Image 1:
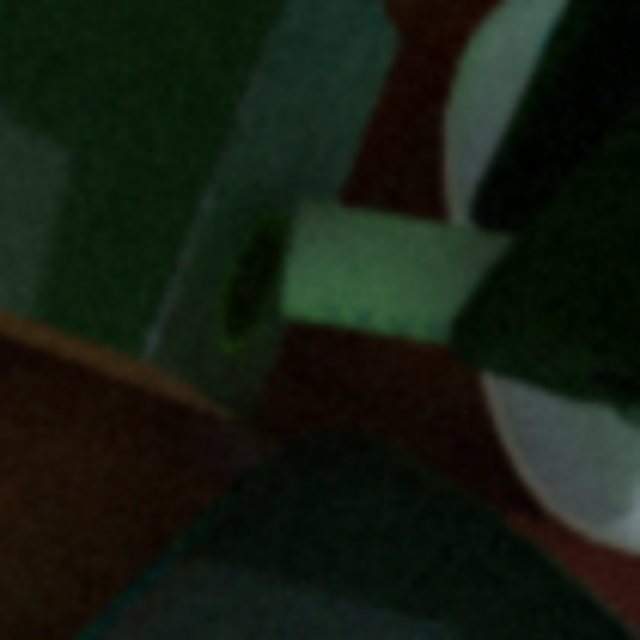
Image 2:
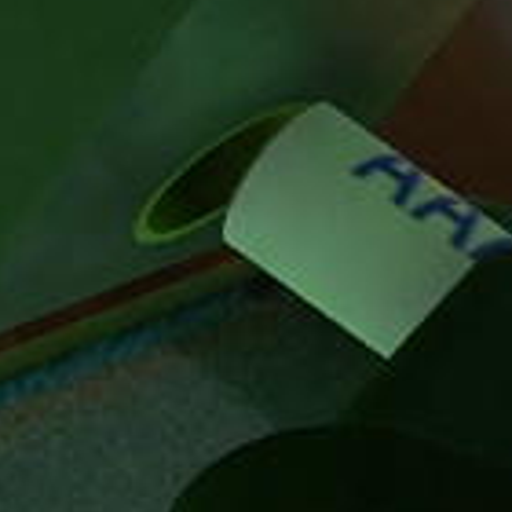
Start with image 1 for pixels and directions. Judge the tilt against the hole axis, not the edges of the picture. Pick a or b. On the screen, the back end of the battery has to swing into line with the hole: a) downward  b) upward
a

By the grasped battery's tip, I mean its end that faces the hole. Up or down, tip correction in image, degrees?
Up 10°

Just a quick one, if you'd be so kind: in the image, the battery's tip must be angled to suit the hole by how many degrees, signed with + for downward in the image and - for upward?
-10°

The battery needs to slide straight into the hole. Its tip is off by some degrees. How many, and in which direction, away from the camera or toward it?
13 degrees, toward the camera.

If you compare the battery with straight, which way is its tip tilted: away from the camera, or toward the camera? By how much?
Toward the camera, 13 degrees

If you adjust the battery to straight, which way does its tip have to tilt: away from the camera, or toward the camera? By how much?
Away from the camera, 13 degrees

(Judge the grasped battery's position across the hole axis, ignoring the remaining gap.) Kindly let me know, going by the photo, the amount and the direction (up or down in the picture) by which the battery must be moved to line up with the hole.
Down, 3.1 mm

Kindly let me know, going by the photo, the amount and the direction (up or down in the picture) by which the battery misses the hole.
Up, 3.1 mm
